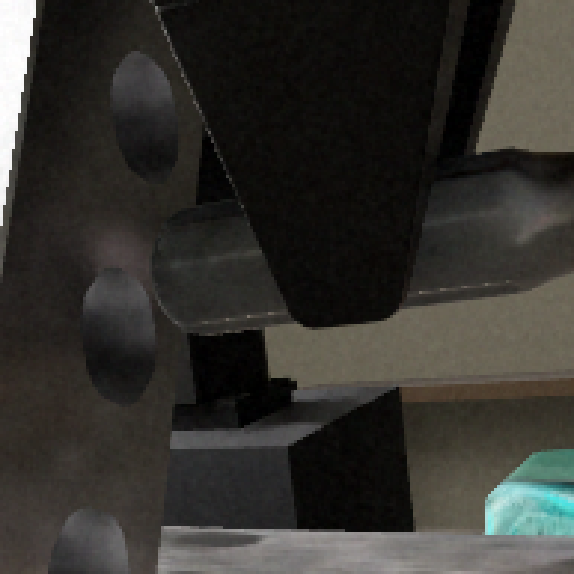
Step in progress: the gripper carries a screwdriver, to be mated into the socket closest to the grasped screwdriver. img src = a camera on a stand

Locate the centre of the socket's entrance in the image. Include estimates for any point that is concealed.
x=120, y=336
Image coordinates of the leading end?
x=165, y=274
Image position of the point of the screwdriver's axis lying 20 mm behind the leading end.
x=330, y=253
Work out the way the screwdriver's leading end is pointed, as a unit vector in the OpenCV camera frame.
[-0.90, 0.08, 0.43]
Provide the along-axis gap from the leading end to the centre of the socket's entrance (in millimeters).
2.7 mm
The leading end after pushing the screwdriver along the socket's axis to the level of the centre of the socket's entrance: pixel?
x=145, y=276
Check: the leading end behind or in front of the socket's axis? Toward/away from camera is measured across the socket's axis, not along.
Behind
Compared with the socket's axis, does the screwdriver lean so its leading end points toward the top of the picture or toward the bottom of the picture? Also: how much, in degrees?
Down, 1 deg
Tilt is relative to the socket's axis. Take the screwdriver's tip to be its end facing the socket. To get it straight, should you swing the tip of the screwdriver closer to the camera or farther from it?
farther
